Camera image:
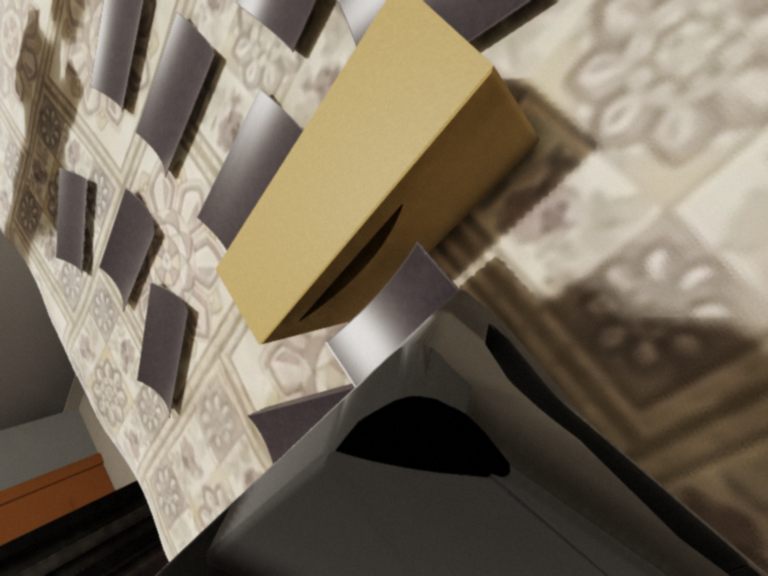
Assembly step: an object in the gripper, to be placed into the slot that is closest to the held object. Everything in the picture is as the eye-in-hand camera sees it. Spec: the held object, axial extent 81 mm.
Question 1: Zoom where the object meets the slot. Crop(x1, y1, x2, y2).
crop(270, 170, 480, 380)
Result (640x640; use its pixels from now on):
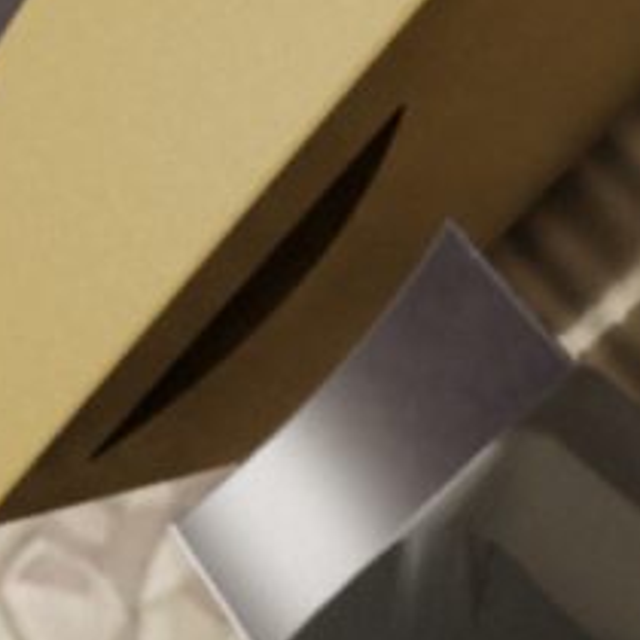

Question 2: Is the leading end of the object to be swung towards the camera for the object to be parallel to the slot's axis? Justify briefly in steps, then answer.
If it were straight, the object would be seen about 73° from end-on
It's seen about 71° from end-on
Its tail end leans 73 - 71 = 2° towards the camera, so its leading end points away from the camera
Answer: Yes

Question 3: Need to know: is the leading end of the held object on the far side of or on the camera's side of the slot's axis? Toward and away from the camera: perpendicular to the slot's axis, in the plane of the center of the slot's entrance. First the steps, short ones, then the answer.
Leading end at (311, 383), slot at (257, 301)
Gap along the axis ≈ 8.5 mm
Pushed straight in, it lands at (267, 321)
Its miss has a component of 22.1 px away from the camera
Scale that way ≈ 3.48 px/mm
Offset = 22.1 / 3.48 = 6.4 mm
Answer: Far side

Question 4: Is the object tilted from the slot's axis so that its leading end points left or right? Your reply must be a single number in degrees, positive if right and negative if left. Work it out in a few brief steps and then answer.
Leading end at (311, 383)
10 mm back along its center line: (367, 457)
If it were straight, that would be at (366, 459)
The difference has a component of 1.4 px right
At about 9.82 px/mm, that's 1.4 / 9.82 = 0.1 mm
Its tail end leans asin(0.1 / 10) = 1° that way, so its leading end points left
Answer: -1
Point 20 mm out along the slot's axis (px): (371, 458)
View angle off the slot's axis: 68°
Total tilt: 2°
